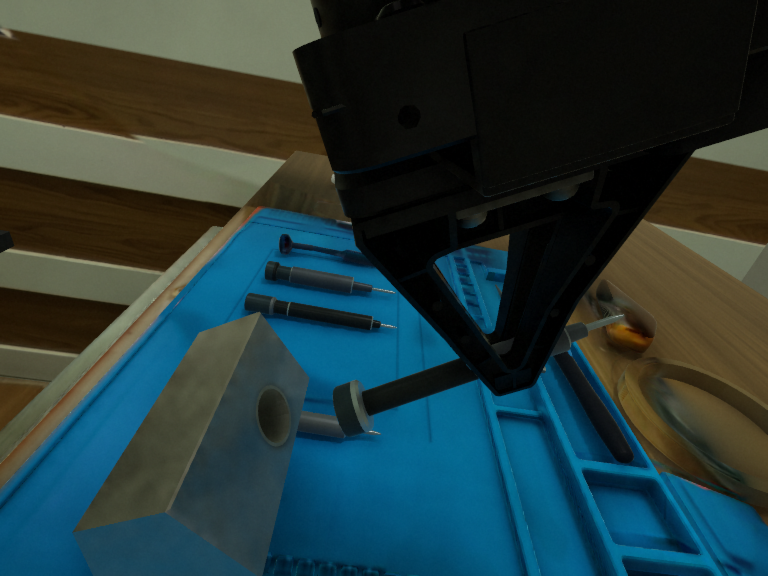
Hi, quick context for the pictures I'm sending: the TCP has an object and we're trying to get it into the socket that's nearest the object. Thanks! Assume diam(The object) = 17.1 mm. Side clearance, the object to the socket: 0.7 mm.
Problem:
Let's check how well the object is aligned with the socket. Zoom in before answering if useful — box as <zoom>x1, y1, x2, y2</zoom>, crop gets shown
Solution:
<zoom>150, 200, 480, 530</zoom>
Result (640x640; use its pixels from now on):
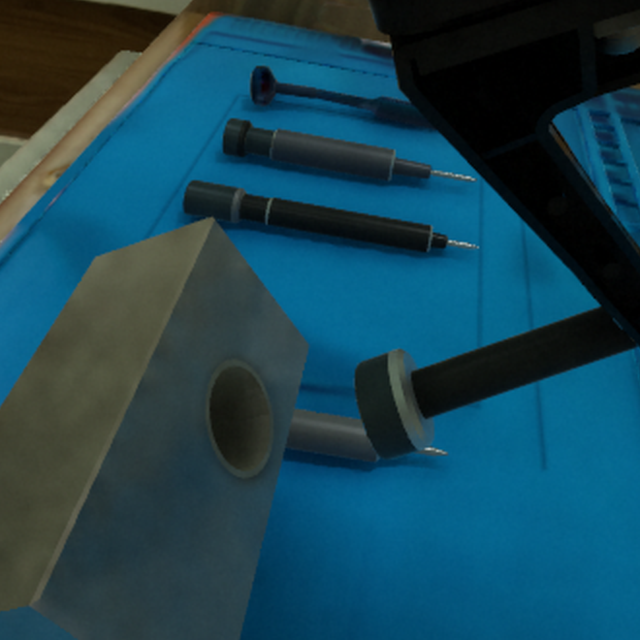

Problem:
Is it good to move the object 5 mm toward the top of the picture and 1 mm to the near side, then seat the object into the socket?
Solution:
No. Tilt the object's tail end 4 degrees toward the bottom of the picture and 10 degrees to the near side, pivoting on its leading end. Then make that move, and slide it straight in.

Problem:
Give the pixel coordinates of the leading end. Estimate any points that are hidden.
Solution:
(370,411)

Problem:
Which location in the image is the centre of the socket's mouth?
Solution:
(241,416)

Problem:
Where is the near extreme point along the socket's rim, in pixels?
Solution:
(210,424)

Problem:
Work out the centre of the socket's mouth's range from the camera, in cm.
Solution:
14.7 cm

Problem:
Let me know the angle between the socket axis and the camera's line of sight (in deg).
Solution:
57 degrees

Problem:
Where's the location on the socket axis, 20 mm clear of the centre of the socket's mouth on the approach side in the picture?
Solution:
(339,390)

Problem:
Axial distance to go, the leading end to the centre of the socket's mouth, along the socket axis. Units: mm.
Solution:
24 mm

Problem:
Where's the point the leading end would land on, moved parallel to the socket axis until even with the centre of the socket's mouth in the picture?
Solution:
(250,443)
